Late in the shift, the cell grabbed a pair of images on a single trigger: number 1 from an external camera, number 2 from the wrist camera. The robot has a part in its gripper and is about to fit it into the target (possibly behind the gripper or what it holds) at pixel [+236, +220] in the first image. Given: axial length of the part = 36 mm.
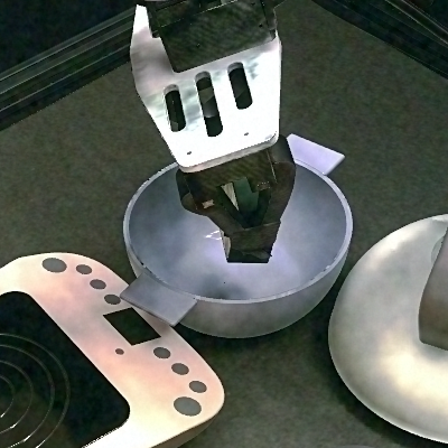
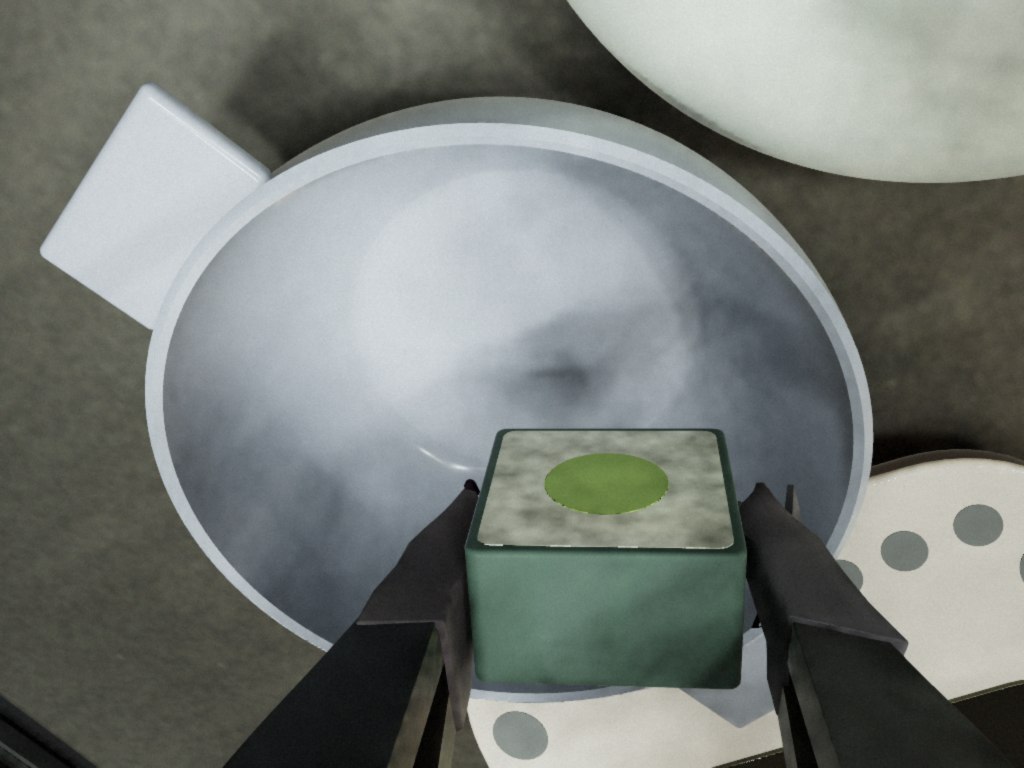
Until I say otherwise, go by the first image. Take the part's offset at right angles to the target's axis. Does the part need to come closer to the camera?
No.
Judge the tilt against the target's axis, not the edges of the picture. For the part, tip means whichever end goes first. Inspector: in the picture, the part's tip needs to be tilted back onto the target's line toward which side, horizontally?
Right
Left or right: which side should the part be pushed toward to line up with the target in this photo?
left
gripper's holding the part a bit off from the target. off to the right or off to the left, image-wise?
to the right
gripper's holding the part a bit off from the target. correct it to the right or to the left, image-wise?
to the left
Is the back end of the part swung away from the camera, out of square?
Yes
